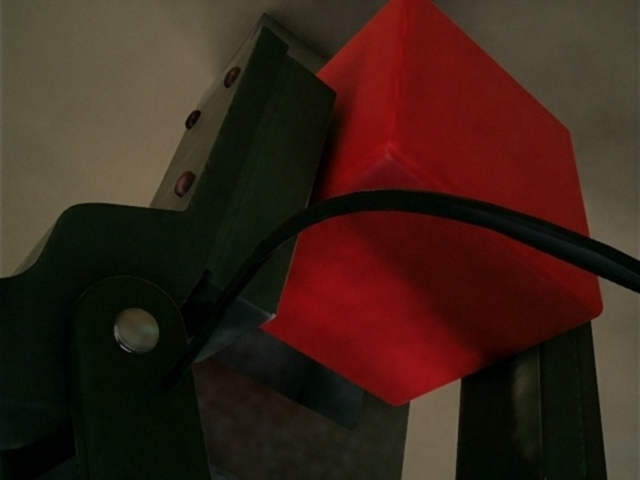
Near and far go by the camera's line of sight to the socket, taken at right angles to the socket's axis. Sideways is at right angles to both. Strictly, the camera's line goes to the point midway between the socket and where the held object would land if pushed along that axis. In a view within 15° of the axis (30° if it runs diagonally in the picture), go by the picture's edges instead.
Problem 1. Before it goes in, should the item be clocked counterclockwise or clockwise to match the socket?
clockwise

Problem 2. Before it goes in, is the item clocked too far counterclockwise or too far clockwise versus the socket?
counterclockwise

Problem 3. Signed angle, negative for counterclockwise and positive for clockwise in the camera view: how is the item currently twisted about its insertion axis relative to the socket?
-2°

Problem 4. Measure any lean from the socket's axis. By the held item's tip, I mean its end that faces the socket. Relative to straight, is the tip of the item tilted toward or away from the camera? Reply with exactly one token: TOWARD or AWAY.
TOWARD

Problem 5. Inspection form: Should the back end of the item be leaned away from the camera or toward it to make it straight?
The back end should be leaned 4° toward the camera.

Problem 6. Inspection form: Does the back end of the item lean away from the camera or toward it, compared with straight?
The back end leans 4° away from the camera.

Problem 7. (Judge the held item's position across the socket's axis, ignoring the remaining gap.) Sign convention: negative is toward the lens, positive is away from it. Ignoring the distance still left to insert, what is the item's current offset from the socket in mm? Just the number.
-3

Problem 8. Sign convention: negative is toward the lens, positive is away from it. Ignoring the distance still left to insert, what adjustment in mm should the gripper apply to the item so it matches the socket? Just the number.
3
